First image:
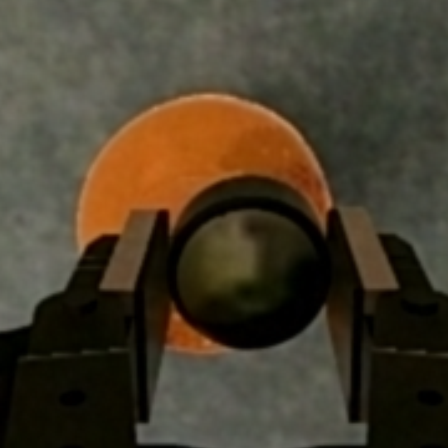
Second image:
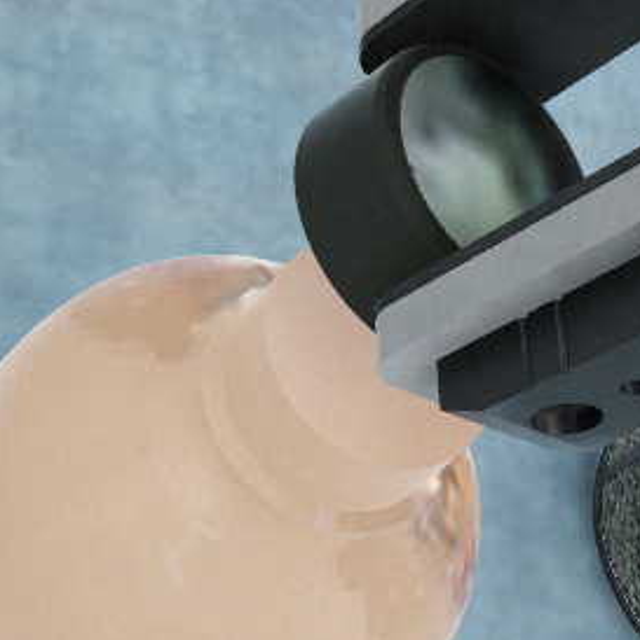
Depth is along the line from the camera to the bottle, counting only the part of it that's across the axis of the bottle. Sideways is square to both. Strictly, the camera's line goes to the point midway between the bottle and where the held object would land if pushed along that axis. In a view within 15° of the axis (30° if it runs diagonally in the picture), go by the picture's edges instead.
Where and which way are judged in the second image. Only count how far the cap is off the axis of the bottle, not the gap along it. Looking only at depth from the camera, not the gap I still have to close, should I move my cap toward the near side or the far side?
Toward the near side.

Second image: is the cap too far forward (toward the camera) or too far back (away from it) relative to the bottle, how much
too far back, 9.0 mm

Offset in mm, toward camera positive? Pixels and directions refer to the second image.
-9.0 mm

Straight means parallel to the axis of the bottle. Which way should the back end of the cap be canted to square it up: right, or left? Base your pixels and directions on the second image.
It should be canted left.

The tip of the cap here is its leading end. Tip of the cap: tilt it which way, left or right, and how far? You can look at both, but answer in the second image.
12° to the right

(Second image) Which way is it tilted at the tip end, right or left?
left

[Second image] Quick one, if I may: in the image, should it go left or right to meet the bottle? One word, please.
right

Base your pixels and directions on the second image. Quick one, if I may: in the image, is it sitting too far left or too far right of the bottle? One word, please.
left

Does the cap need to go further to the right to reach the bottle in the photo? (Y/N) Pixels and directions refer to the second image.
Y
